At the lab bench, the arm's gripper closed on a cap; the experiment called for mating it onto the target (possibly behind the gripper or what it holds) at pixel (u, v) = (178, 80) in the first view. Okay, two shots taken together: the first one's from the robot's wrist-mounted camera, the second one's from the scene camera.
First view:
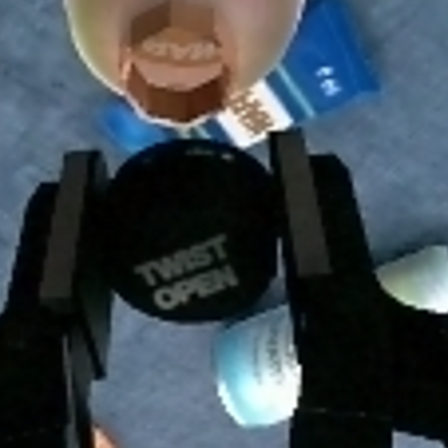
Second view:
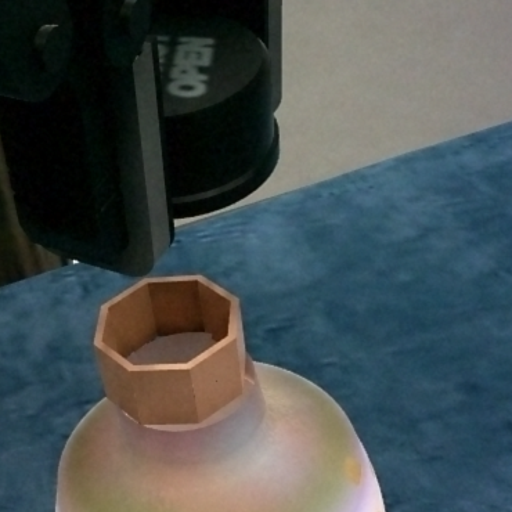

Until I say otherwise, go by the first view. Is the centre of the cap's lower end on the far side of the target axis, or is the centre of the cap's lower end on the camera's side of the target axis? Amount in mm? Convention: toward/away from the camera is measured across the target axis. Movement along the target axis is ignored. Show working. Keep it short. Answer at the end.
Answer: The first view: leading end at [192, 202], target at [178, 80]
The second view: leading end at [174, 155], target at [166, 320]
Let g be the gap along the axis, d the offset away from the first view's camera, and s the offset to the right in the first view
s ≈ 2.6 mm
In the first view it looks 23.6 mm out along the axis: 0.54 g + 0.84 d - 0.01 s = 23.6
In the second view it looks 25.6 mm out along the axis: 0.77 g - 0.43 d + 0.47 s = 25.6
Solving: g = 34.9 mm, d = 5.7 mm
So: far side, 5.7 mm

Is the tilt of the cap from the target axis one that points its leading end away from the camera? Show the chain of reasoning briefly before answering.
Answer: If it were straight, the cap would be seen about 40° from end-on
It's seen about 44° from end-on
Its back end leans 44 - 40 = 4° away from the camera, so its leading end points towards the camera
So: no
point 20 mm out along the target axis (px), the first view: [178, 132]
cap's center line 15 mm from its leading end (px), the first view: [192, 262]
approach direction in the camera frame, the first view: [0.03, -0.51, 0.86]
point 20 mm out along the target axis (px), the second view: [150, 231]
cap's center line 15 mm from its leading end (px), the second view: [166, 72]
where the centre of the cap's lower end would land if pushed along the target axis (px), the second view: [200, 321]
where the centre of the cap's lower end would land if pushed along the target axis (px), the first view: [190, 101]

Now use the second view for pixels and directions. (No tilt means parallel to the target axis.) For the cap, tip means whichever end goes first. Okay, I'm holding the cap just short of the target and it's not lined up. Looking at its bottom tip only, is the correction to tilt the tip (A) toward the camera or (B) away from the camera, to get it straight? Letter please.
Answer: A

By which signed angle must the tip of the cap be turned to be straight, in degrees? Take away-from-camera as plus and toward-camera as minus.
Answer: -3°

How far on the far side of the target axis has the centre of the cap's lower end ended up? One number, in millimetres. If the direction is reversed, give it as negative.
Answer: -1.9

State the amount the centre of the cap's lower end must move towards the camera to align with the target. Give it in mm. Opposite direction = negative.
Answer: -1.9

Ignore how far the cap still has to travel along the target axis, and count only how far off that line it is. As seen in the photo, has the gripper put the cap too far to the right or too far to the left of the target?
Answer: It has put it too far to the right.

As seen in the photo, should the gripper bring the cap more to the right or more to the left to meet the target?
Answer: It should bring it more to the left.
